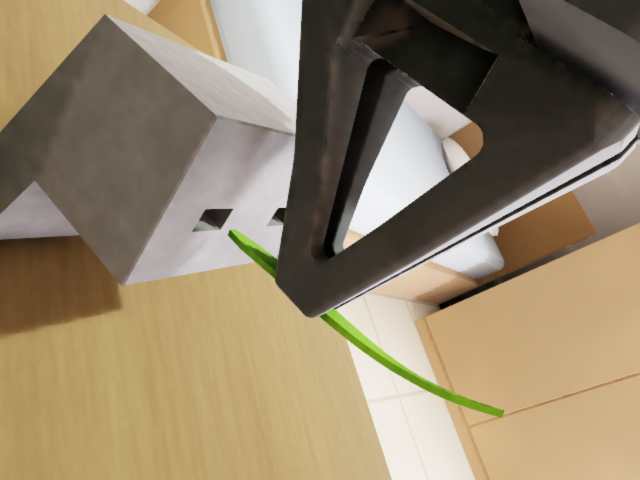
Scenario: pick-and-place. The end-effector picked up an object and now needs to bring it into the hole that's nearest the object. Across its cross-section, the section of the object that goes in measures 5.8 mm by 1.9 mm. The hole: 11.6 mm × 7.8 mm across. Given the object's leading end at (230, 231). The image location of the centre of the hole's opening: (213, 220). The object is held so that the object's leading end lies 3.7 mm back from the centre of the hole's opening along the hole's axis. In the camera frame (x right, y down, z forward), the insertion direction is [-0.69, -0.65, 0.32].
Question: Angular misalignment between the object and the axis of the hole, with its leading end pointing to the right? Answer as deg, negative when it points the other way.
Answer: -6

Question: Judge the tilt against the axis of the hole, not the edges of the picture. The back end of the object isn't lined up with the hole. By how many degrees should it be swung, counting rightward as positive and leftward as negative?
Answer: -6°

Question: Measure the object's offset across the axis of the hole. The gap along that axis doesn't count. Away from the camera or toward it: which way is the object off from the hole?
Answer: away

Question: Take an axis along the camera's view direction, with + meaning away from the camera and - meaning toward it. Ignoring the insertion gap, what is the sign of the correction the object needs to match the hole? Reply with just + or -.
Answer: -

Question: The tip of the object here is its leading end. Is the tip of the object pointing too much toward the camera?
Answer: No

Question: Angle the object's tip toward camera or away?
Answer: toward

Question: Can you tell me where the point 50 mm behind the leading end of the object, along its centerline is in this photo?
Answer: (369, 343)

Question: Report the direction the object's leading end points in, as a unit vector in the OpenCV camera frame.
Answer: [-0.74, -0.55, 0.38]

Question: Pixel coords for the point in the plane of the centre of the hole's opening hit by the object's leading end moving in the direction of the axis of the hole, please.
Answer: (222, 223)

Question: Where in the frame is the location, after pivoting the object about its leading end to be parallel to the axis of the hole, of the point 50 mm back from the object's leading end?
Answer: (357, 360)

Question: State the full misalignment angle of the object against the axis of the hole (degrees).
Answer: 7 degrees
